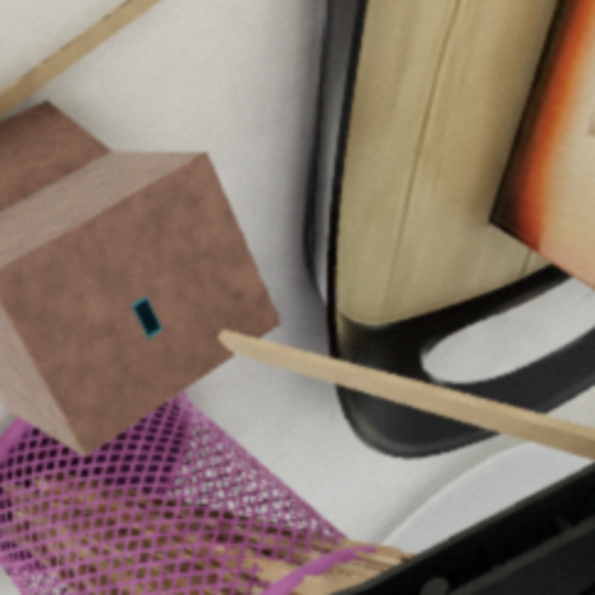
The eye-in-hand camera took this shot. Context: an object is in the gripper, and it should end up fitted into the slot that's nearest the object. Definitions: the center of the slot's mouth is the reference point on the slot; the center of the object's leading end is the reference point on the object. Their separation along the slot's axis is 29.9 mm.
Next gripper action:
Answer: Roll the object 16.4° clockwise, as seen from its rear end. Then guide it straight in.
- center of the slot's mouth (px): (147, 317)
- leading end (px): (225, 340)
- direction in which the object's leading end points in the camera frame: [-0.57, -0.14, 0.81]
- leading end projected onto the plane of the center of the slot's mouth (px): (145, 316)
